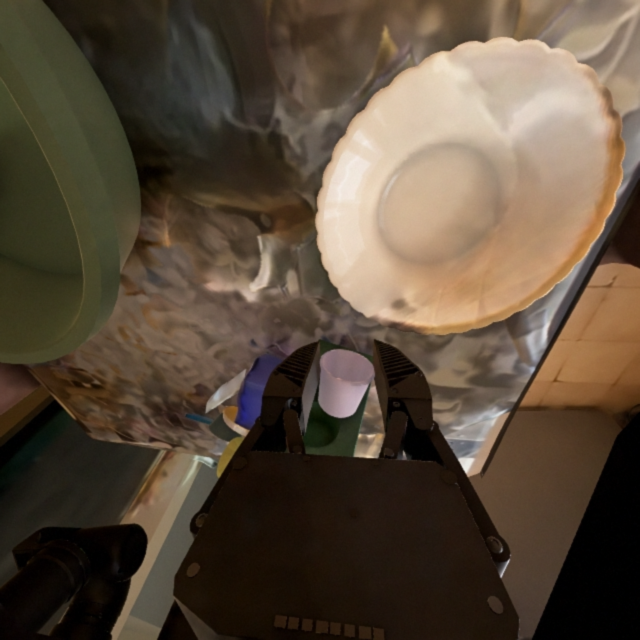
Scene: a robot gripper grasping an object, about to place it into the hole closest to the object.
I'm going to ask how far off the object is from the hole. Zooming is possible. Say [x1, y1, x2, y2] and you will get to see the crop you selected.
[290, 340, 430, 480]
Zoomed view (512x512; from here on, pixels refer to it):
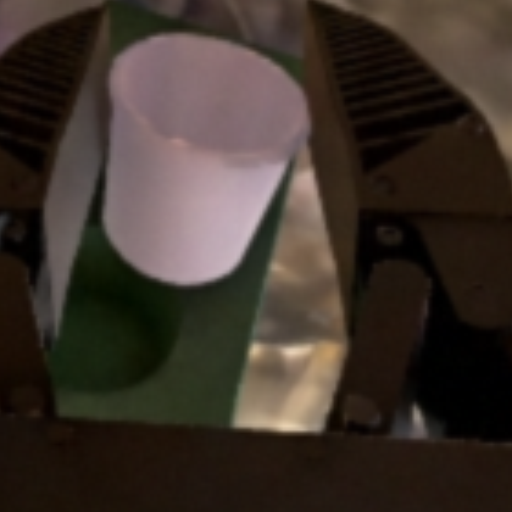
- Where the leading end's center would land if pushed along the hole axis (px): [169, 245]
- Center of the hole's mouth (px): [89, 303]
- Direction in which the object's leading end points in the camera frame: [-0.18, 0.88, 0.44]
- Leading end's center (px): [172, 234]

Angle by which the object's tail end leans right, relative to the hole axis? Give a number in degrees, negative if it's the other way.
+1

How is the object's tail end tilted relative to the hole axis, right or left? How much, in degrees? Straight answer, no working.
Right, 1°

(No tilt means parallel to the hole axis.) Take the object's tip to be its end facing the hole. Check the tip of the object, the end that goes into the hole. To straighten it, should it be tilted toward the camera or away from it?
Away from it

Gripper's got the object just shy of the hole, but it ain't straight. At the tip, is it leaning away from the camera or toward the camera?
Toward

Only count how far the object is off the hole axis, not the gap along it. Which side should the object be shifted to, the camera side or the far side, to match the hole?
The camera side, 18.5 mm.

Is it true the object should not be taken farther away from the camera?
Yes
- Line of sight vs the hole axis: 33°
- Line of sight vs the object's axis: 48°
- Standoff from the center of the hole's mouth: 4.0 mm
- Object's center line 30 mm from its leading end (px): [203, 122]
